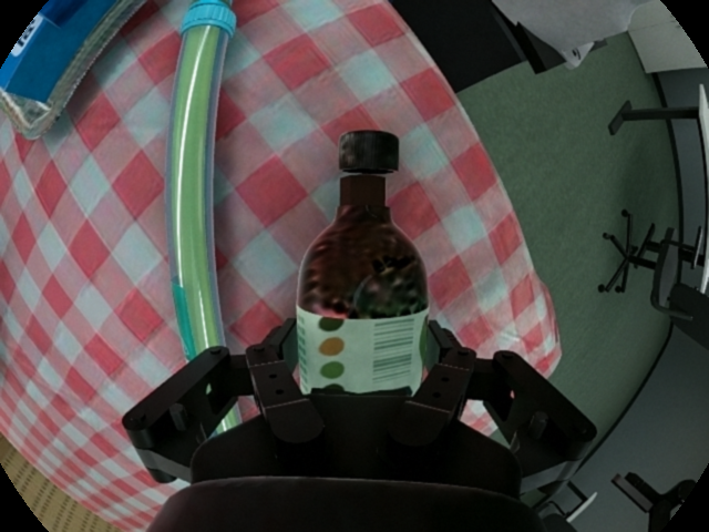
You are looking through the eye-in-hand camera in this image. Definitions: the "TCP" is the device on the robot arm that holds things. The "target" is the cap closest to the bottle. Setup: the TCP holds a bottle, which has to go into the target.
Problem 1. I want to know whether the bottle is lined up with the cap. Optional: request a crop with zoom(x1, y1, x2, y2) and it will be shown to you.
zoom(280, 150, 480, 350)
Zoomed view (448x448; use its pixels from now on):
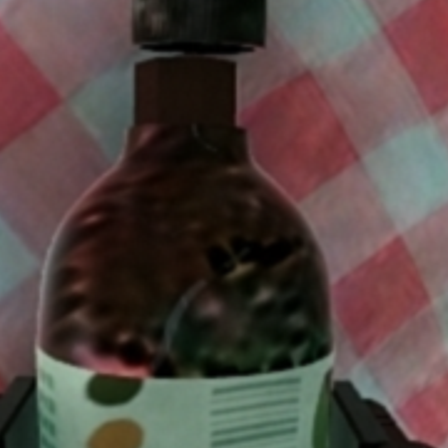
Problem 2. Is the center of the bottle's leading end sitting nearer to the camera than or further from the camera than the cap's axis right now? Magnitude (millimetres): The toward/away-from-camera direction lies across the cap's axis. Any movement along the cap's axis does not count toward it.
Can't tell exactly from this view: probably between 12 mm nearer and 10 mm further. I'd look again from closer, or from another side.
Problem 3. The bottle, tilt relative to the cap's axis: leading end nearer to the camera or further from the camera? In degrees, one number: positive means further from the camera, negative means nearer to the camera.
8
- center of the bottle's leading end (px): (187, 66)
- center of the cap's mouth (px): (197, 48)
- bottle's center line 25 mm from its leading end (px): (186, 179)
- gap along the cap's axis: 4 mm
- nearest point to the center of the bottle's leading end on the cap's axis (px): (197, 64)
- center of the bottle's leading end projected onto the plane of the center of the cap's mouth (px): (187, 50)
